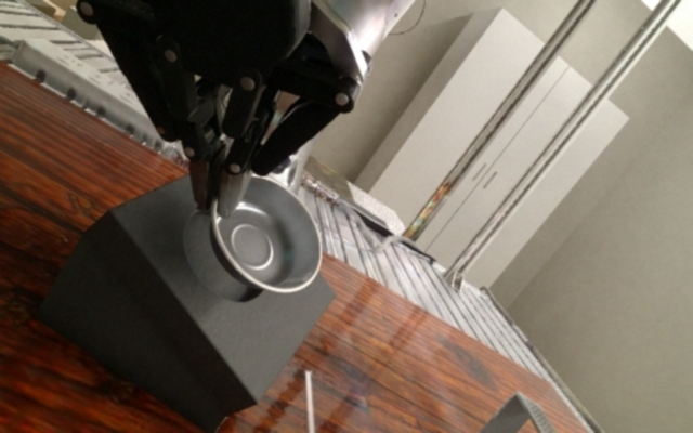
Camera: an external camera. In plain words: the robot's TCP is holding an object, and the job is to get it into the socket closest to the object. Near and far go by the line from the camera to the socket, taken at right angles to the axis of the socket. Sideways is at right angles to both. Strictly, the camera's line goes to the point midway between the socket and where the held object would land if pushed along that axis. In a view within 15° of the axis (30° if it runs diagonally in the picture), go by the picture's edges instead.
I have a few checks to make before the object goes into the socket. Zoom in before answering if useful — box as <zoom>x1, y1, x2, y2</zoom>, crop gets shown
<zoom>120, 160, 320, 360</zoom>
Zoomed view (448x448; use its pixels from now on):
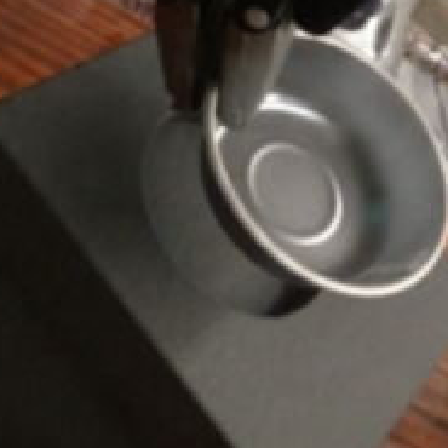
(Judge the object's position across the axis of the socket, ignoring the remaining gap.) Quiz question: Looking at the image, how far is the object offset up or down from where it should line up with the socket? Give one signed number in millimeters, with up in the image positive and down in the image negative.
-3.6 mm
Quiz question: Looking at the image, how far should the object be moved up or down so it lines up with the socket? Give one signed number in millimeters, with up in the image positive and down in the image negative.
+3.6 mm
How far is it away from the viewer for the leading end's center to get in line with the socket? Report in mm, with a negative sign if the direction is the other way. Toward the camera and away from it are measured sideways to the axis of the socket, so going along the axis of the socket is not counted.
11.8
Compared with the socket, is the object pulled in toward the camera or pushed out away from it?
Pulled in
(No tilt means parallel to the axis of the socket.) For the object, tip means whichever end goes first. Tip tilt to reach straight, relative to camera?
6.4° toward the camera.
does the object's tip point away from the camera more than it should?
yes
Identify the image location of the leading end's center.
(291, 190)
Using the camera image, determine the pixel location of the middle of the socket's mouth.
(244, 206)
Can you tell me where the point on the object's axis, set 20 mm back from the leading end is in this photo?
(335, 158)
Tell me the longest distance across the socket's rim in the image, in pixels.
236 px
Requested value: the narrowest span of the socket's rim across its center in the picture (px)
165 px
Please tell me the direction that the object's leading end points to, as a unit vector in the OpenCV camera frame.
[-0.68, 0.45, 0.58]
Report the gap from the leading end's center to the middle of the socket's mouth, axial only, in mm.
27.9 mm
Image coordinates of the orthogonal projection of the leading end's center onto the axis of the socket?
(307, 164)
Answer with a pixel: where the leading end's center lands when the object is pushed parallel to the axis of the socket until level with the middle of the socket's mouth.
(226, 232)
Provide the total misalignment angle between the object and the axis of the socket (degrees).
6.8°
